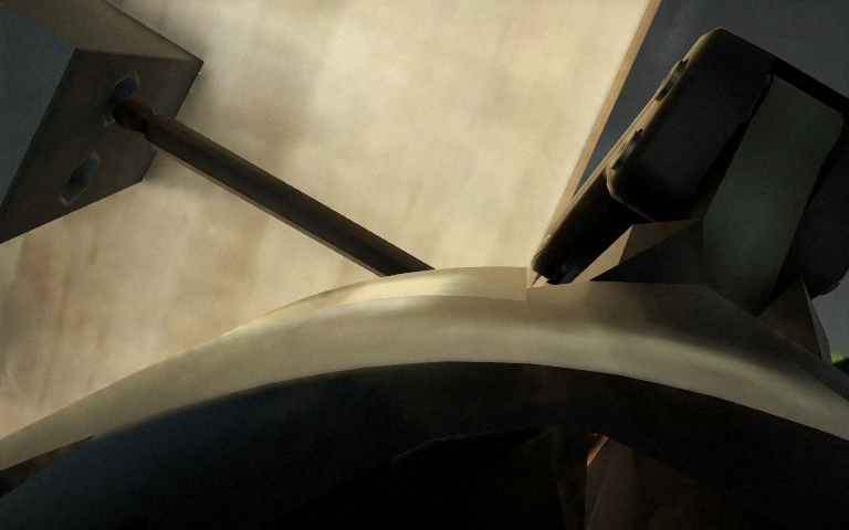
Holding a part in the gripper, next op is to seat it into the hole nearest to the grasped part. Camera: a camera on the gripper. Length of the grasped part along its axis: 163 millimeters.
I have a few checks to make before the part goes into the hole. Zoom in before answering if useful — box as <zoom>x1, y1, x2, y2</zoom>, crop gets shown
<zoom>50, 0, 270, 220</zoom>
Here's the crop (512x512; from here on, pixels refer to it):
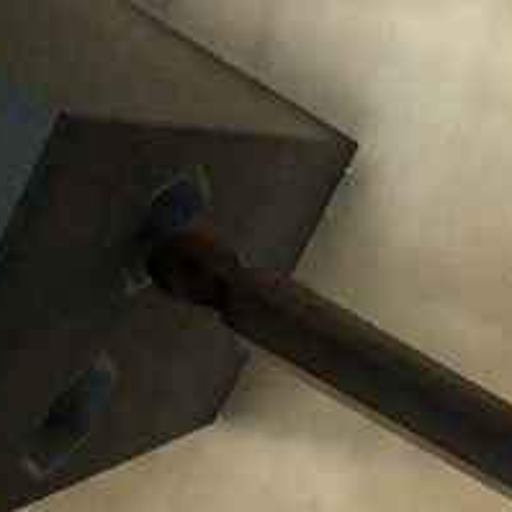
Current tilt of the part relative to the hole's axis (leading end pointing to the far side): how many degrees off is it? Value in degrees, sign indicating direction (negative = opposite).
4
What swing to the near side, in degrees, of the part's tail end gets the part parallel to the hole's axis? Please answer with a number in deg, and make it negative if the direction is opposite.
-4
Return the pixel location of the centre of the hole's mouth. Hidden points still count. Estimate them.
(165, 228)
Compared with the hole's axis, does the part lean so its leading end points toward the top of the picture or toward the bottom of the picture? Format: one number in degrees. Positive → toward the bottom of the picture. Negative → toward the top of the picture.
0
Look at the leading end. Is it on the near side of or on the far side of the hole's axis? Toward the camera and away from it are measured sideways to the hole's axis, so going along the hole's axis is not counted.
Near side
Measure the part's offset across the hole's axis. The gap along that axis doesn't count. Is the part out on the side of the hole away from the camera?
No
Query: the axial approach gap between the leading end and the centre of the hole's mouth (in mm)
2.0
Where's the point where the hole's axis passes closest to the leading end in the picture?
(183, 239)
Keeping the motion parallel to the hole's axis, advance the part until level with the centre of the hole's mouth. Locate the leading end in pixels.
(144, 243)
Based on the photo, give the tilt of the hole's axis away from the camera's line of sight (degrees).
74
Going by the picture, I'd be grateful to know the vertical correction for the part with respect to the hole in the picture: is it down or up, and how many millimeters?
Up, 2.4 mm
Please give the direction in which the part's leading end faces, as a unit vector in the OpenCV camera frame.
[-0.85, -0.50, -0.15]
